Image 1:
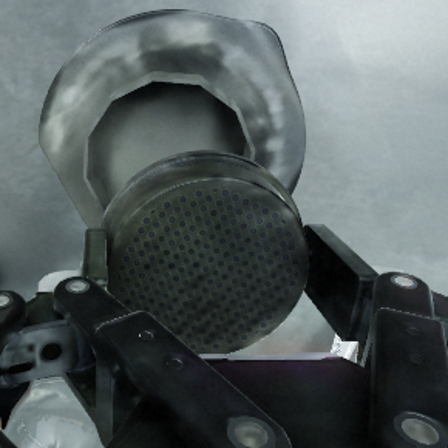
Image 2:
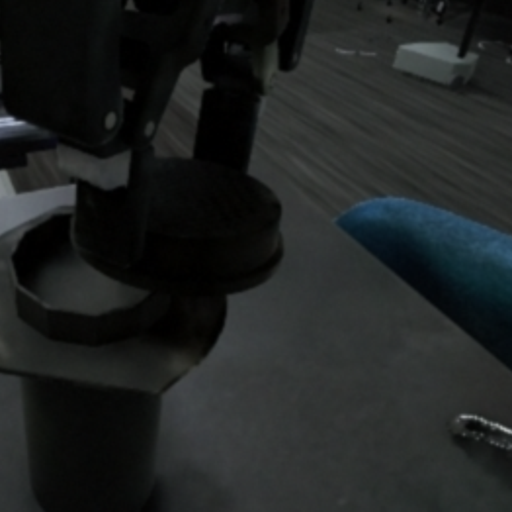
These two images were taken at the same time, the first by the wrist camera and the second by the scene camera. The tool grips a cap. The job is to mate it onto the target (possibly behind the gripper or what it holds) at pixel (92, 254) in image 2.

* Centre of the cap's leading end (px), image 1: (197, 250)
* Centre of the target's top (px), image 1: (166, 165)
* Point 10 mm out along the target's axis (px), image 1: (166, 174)
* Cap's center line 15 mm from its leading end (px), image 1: (206, 270)
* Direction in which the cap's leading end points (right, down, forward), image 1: [-0.02, -0.40, 0.92]
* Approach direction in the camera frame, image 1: [0.12, -0.43, 0.89]
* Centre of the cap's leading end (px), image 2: (174, 237)
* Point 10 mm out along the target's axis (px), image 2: (92, 233)
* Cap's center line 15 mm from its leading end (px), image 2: (179, 199)
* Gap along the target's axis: 0.014 m
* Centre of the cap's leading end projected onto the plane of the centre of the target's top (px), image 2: (171, 267)
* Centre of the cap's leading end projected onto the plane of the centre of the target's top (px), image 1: (196, 234)
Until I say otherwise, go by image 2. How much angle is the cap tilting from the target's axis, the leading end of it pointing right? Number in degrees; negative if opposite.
-3
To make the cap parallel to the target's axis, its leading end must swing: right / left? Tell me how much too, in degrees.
Right, 3°
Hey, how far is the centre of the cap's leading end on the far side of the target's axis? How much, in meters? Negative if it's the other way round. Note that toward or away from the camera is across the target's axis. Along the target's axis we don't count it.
-0.005
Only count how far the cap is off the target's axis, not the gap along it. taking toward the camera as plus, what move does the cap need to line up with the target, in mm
-5 mm
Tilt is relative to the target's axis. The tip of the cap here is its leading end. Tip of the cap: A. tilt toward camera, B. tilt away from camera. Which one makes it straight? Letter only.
B
